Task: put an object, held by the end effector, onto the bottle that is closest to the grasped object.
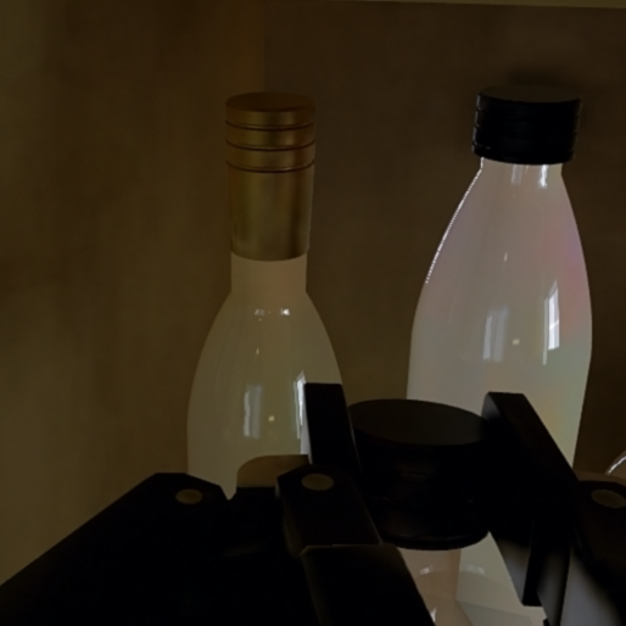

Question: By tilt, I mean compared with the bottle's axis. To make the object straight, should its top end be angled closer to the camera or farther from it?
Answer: It should be angled closer to the camera.
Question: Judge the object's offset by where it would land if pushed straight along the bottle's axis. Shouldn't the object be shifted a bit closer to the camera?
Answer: No
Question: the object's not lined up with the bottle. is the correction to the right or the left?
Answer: to the left
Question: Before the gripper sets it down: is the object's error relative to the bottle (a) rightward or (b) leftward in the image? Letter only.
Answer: a
